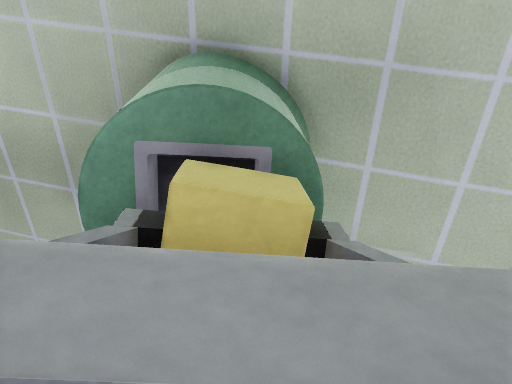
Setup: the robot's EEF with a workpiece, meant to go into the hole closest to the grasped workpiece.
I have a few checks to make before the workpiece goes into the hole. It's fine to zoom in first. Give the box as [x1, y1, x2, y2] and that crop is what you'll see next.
[120, 40, 400, 320]
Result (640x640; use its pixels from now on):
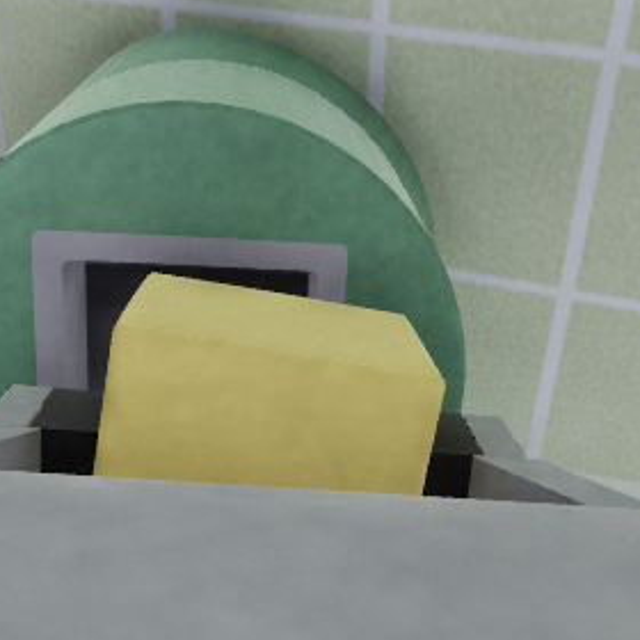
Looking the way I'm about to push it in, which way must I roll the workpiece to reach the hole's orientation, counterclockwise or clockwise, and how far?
Counterclockwise, 7°.
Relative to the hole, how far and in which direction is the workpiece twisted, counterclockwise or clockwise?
It's twisted 7° clockwise.
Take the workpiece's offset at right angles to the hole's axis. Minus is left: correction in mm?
-9.7 mm
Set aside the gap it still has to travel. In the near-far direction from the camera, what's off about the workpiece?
It's too near the camera.
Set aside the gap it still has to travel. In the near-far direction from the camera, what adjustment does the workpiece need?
Move it farther from the camera.
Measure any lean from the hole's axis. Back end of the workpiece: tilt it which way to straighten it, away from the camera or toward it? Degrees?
Away from the camera, 9°
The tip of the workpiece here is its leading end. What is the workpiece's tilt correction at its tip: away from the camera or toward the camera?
The tip needs 9° toward the camera.
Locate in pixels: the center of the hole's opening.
(188, 384)
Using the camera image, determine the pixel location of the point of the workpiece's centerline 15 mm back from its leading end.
(258, 455)
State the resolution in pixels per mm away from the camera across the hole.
6.4
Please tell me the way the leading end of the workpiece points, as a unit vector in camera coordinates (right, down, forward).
[-0.06, -0.22, 0.97]
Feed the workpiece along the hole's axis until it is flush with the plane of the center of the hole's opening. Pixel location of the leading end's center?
(256, 380)
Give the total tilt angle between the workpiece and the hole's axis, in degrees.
9
